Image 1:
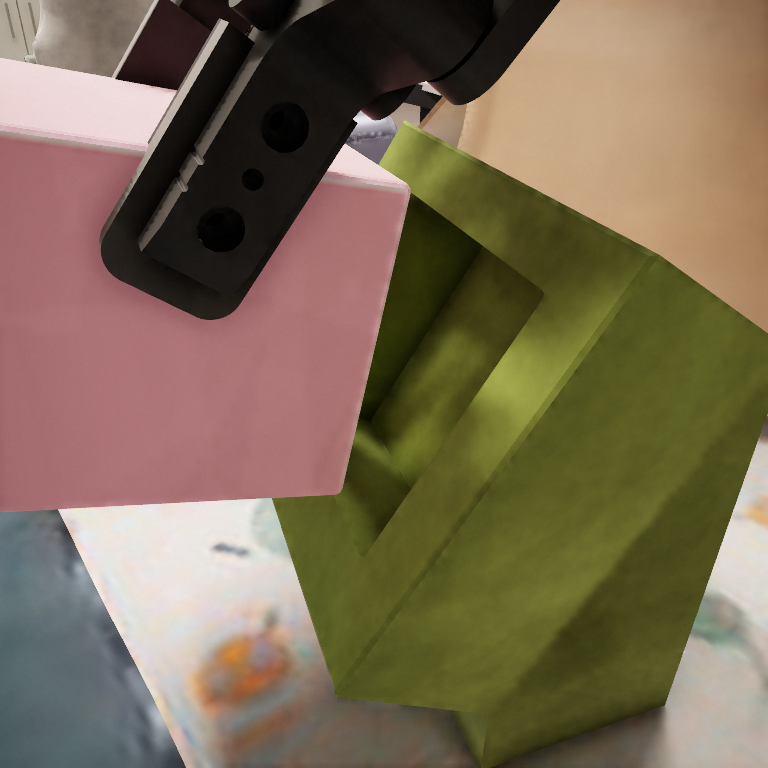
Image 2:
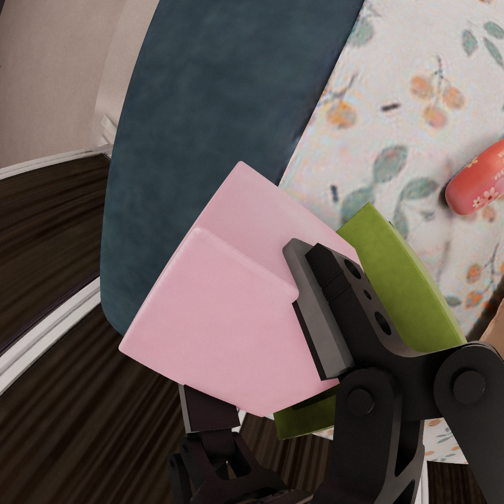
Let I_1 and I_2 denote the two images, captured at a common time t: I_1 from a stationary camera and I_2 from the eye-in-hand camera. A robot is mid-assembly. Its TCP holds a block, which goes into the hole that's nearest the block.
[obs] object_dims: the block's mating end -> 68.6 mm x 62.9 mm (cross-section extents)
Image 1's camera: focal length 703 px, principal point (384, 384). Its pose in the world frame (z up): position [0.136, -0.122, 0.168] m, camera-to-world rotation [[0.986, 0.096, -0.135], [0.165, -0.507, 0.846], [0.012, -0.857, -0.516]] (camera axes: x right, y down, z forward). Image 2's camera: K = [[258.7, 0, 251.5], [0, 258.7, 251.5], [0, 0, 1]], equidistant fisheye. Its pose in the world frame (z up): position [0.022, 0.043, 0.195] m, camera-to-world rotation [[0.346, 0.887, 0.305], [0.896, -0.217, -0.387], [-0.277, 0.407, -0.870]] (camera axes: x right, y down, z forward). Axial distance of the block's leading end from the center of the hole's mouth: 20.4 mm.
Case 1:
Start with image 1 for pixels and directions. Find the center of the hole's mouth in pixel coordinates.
(386, 352)
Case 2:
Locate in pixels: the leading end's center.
(317, 287)
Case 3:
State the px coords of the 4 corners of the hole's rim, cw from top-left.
(405, 188), (546, 293), (362, 560), (286, 389)
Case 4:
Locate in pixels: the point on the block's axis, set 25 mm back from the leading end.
(202, 279)
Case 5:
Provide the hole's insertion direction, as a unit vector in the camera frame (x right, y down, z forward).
[0.79, 0.33, 0.52]
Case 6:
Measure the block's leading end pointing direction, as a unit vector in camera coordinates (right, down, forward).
[0.90, 0.00, 0.44]
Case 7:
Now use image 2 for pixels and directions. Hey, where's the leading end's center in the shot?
(313, 334)
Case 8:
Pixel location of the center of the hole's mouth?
(325, 335)
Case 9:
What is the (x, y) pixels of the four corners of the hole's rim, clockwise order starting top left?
(270, 316), (353, 251), (407, 358), (292, 411)
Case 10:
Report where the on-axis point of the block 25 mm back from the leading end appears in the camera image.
(270, 309)
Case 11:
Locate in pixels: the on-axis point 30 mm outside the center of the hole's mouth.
(287, 326)
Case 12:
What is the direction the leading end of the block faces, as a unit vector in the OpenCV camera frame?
[0.81, 0.54, 0.24]
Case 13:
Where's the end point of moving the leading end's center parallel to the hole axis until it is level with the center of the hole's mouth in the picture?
(337, 338)
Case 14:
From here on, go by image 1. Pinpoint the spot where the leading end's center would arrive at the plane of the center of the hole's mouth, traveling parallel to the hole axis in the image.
(390, 321)
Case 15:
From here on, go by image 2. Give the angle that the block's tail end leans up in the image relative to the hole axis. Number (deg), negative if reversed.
14
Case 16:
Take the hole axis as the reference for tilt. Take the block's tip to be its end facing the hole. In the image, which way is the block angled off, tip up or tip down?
Tip down
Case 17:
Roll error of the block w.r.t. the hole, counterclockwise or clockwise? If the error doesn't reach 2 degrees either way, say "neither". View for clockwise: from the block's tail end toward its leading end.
neither
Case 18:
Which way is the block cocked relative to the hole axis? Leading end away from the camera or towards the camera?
Towards
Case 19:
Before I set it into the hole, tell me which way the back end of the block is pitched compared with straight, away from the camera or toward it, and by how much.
Away from the camera by 15°
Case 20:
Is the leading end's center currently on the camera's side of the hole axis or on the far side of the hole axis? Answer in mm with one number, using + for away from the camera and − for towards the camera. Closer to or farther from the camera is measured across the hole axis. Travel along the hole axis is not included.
-8.1
